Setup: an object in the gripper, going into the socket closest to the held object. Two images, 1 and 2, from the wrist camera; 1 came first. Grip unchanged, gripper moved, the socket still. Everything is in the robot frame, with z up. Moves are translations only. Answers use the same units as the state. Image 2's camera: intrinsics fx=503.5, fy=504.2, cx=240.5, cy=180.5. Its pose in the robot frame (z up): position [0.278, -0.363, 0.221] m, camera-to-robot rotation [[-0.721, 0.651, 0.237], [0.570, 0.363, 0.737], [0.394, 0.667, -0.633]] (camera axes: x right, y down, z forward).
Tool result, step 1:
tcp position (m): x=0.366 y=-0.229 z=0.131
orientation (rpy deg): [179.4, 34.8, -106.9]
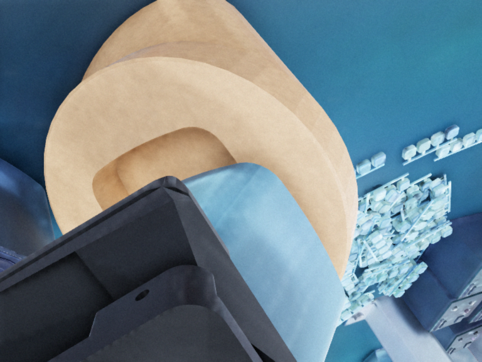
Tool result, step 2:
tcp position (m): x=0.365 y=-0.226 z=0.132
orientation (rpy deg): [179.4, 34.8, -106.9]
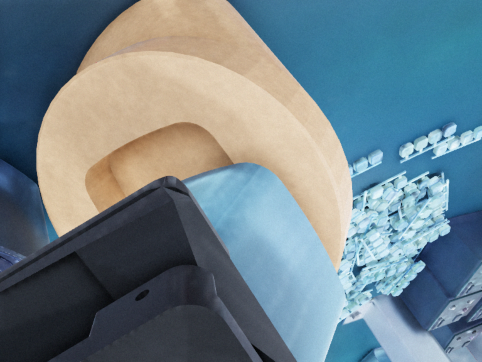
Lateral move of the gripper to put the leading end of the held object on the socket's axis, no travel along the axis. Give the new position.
x=0.386 y=-0.240 z=0.110
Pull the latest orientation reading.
[179.4, 34.8, -106.9]
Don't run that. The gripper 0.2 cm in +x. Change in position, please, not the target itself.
x=0.002 y=0.000 z=0.000
